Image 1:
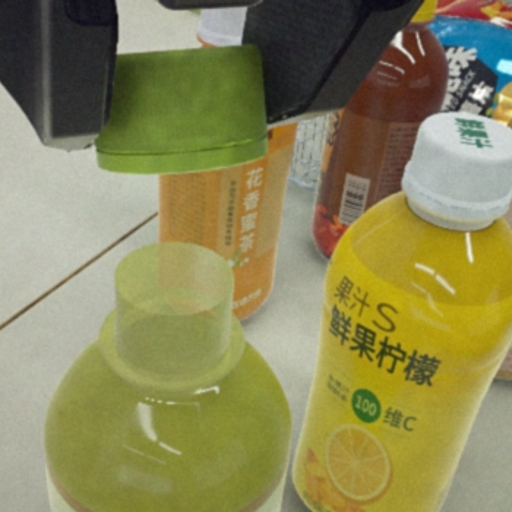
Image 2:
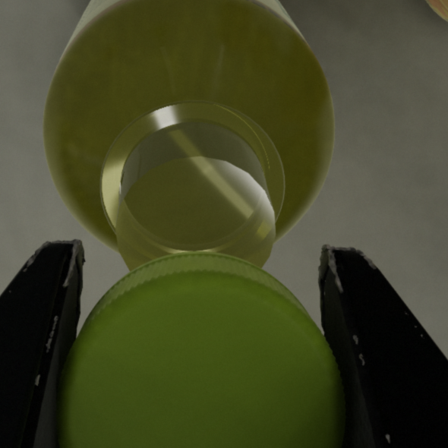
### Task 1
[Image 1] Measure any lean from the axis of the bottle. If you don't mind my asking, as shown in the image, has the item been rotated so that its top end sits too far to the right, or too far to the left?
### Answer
Its top end sits 7.3° too far to the left.
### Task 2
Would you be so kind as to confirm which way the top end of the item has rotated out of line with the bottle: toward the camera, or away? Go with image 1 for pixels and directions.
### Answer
Away
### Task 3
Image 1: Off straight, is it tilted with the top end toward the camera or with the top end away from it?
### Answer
Top away
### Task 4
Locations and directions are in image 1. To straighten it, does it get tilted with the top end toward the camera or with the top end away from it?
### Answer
Top toward
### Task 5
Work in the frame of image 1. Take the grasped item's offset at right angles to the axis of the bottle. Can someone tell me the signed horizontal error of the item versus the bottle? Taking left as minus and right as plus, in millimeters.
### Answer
+1.0 mm
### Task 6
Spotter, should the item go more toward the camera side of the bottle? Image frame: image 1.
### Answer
No
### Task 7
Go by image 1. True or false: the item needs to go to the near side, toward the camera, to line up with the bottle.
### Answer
False
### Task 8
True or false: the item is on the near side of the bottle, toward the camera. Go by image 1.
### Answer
True
